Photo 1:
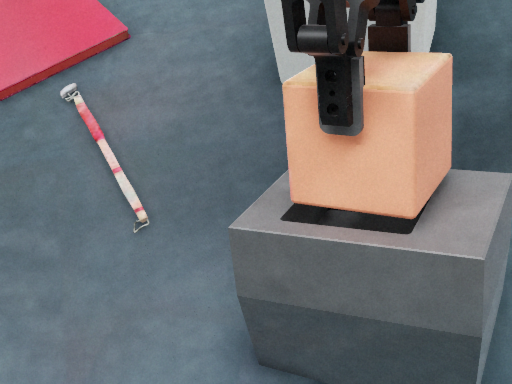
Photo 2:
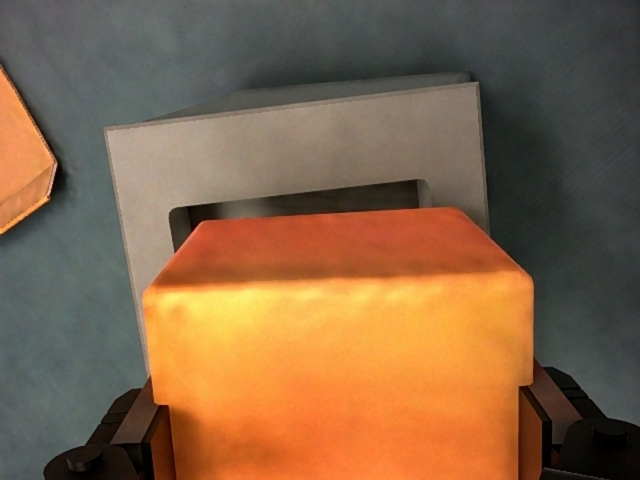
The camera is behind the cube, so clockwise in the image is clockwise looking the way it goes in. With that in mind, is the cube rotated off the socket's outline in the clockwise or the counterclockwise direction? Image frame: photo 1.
It's rotated off in the clockwise direction.

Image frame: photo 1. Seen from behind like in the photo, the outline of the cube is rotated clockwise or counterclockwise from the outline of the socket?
clockwise

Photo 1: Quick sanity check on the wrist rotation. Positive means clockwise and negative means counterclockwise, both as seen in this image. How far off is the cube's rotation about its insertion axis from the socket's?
3°

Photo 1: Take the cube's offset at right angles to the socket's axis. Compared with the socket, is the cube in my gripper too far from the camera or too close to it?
It's too far from the camera.

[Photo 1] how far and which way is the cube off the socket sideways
6 mm right
